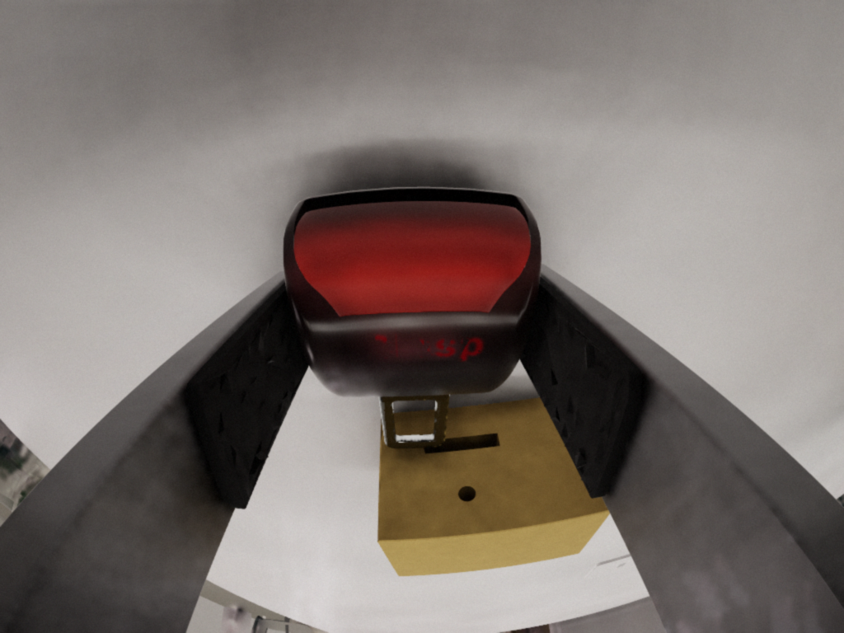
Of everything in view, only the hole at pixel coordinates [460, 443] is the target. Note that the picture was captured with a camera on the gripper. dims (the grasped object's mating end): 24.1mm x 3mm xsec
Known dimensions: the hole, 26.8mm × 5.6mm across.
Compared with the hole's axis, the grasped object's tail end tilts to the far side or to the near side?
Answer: Near side
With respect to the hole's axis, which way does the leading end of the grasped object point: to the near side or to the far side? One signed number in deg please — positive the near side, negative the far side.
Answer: -4
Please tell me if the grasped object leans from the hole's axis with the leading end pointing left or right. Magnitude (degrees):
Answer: Left, 5 degrees
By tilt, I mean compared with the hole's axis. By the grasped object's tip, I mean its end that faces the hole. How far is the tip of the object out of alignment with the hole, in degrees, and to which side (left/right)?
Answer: 5 degrees, left
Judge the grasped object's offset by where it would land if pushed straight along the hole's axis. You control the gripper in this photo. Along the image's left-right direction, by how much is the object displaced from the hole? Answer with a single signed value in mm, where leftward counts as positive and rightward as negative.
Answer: +15.9 mm
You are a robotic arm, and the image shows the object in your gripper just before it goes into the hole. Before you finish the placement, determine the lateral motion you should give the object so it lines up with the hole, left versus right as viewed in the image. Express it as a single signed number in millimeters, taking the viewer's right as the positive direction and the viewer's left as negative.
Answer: +15.9 mm
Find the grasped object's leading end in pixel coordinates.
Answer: (414, 445)
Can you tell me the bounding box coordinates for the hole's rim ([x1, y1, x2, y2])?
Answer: [422, 433, 499, 453]
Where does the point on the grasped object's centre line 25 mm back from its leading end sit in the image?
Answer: (414, 403)
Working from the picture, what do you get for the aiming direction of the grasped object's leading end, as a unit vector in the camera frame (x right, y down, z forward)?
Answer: [-0.01, 0.75, 0.66]
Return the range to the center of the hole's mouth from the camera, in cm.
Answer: 13.8 cm
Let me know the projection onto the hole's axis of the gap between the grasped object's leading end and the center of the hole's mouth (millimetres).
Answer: 1.5 mm
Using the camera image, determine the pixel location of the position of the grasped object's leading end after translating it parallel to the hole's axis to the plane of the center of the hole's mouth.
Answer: (415, 447)
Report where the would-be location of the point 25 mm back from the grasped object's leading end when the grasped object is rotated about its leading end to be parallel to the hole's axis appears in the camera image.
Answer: (406, 399)
